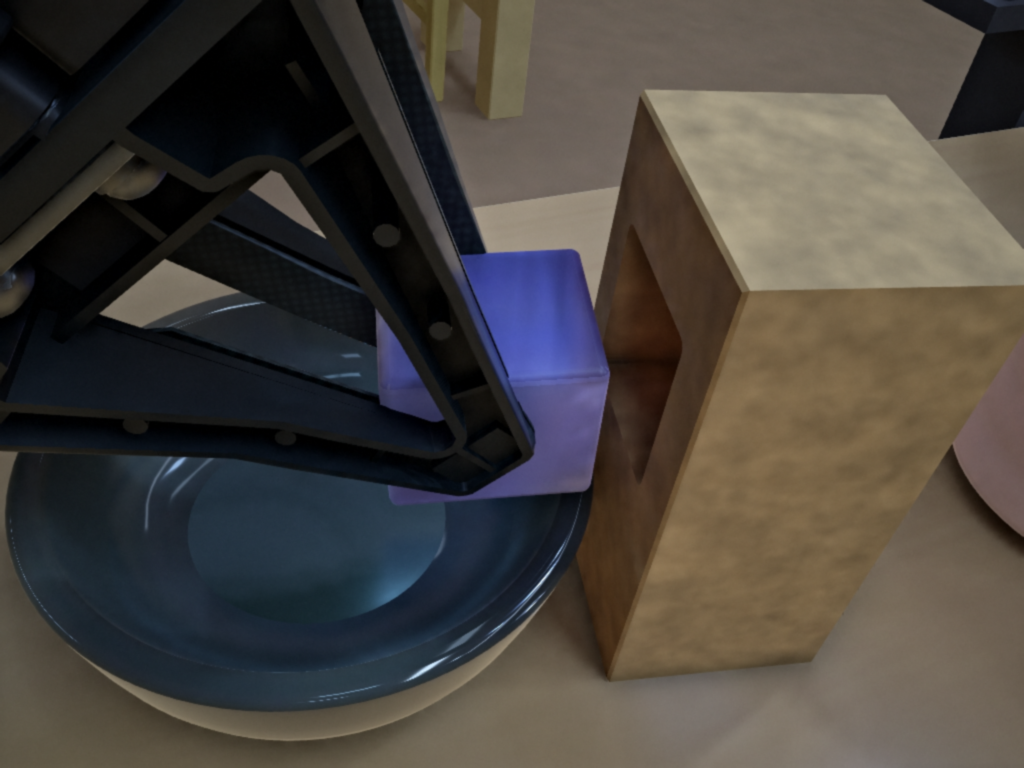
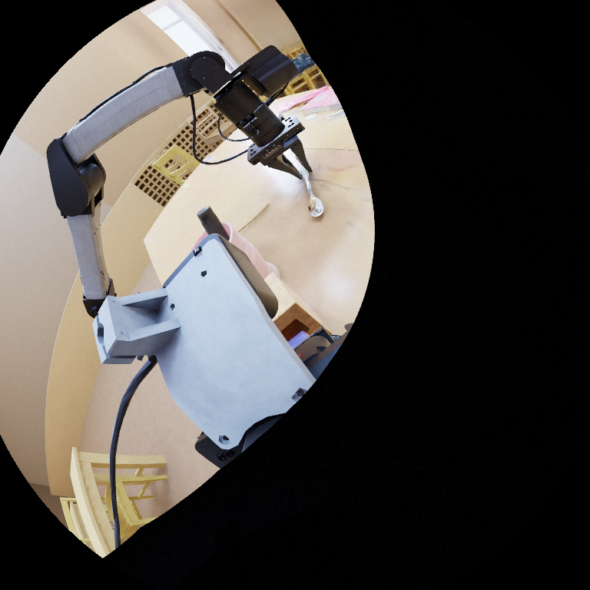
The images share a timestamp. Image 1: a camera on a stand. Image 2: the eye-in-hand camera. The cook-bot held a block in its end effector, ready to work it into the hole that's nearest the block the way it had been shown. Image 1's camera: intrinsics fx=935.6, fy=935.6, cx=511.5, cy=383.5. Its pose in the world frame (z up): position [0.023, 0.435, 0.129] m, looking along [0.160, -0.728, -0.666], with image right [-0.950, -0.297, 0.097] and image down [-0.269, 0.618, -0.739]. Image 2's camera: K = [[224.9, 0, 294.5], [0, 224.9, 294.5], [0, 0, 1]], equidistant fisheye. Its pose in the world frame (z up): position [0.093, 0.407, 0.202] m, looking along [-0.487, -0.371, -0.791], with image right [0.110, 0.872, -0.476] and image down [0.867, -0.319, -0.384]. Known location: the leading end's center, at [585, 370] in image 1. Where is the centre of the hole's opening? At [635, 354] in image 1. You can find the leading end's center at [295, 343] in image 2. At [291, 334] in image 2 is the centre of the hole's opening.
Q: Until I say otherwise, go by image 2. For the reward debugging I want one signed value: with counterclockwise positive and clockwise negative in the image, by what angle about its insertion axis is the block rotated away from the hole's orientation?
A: -3°
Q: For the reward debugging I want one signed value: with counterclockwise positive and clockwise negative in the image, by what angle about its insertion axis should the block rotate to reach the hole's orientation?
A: 3°
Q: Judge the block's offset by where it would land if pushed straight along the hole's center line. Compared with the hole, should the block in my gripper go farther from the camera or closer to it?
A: It should go closer to the camera.
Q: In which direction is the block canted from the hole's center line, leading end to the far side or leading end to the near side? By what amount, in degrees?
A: 4 degrees to the near side
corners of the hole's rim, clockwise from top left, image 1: [631, 219], [684, 345], [639, 489], [598, 362]
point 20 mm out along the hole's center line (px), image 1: [505, 359]
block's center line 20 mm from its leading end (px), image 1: [457, 378]
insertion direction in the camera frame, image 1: [0.98, -0.04, 0.18]
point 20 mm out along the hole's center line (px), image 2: [303, 352]
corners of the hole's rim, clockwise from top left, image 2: [269, 340], [295, 318], [310, 329], [287, 348]
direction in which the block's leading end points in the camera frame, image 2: [-0.49, -0.68, 0.54]
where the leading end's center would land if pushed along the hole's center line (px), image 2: [292, 337]
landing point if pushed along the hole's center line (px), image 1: [625, 369]
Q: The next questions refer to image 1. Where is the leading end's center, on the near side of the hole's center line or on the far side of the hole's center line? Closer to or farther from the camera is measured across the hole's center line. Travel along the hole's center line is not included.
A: far side
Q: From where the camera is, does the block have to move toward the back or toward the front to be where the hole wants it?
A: front
